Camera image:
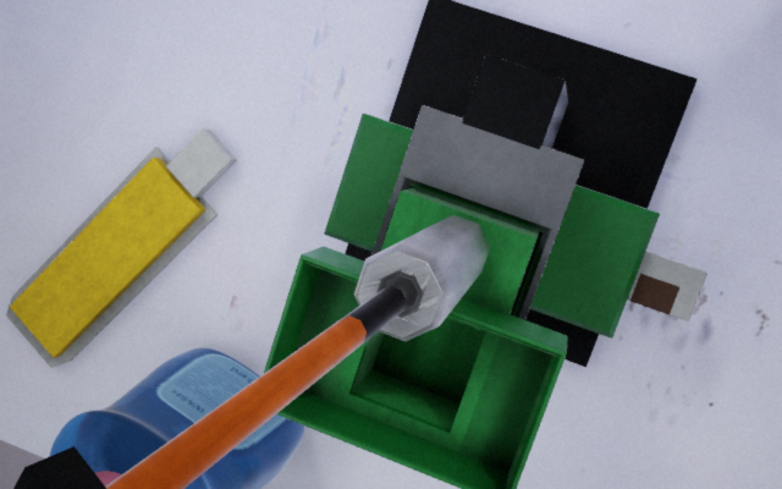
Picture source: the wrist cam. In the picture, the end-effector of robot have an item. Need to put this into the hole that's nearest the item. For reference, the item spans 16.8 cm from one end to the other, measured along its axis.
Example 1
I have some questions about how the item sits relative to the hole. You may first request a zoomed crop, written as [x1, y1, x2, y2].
[320, 230, 450, 360]
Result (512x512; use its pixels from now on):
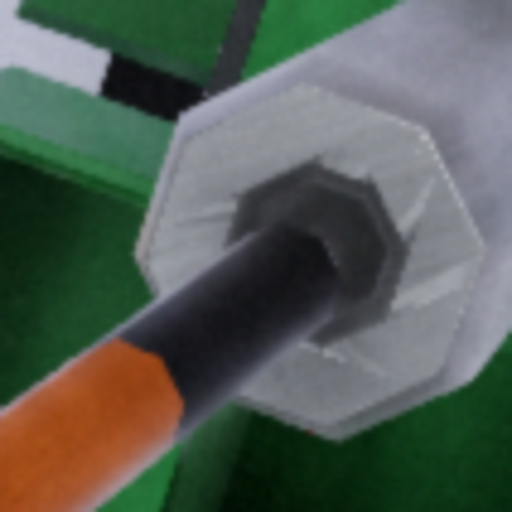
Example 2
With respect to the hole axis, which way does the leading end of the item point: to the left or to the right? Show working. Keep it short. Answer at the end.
Leading end at (304, 265)
30 mm back along its center line: (106, 415)
If it were straight, that would be at (199, 350)
The difference has a component of 96.9 px to the left
At about 17.35 px/mm, that's 96.9 / 17.35 = 5.6 mm
Its back end leans asin(5.6 / 30) = 11° that way, so its leading end points to the right
So: right
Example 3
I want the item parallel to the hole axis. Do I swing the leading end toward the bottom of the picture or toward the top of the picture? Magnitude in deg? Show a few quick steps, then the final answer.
Leading end at (304, 265)
30 mm back along its center line: (106, 415)
If it were straight, that would be at (199, 350)
The difference has a component of 71.7 px toward the bottom of the picture
At about 17.57 px/mm, that's 71.7 / 17.57 = 4.1 mm
Its back end leans asin(4.1 / 30) = 8° that way, so its leading end points toward the top of the picture
So: 8° down
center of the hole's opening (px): (313, 256)
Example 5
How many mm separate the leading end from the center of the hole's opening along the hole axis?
Can't tell exactly from nearly end-on: about 0 to 22 mm. A side view would settle it.
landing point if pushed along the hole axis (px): (311, 259)
